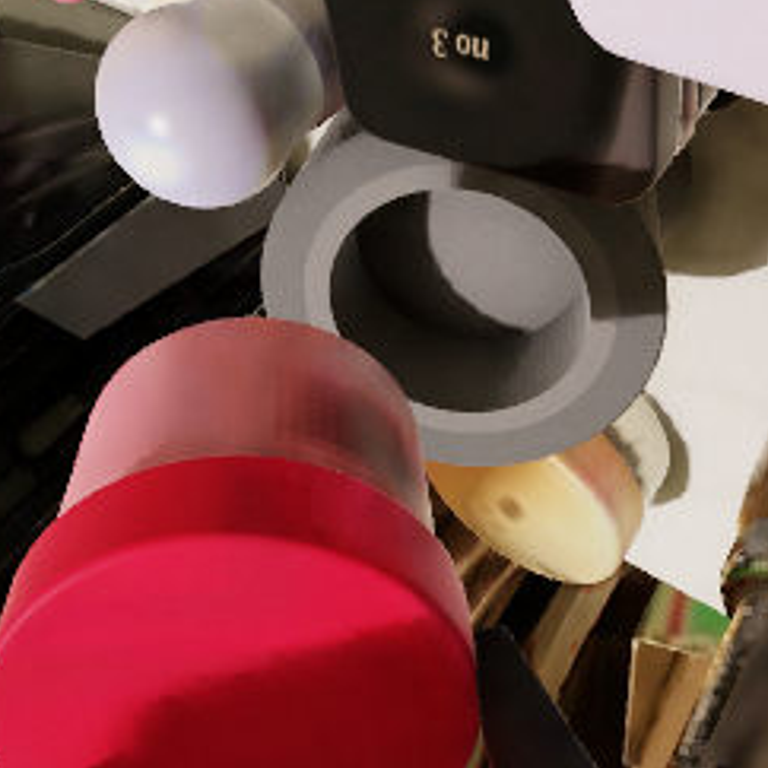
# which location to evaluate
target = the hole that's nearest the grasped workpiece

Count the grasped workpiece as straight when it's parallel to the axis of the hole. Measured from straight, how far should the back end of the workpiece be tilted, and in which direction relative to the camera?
5°, away from the camera
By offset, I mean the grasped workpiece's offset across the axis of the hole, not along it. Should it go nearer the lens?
No
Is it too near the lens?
Yes
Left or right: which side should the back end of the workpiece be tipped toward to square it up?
Left
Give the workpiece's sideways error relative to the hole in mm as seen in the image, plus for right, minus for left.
-24.6 mm
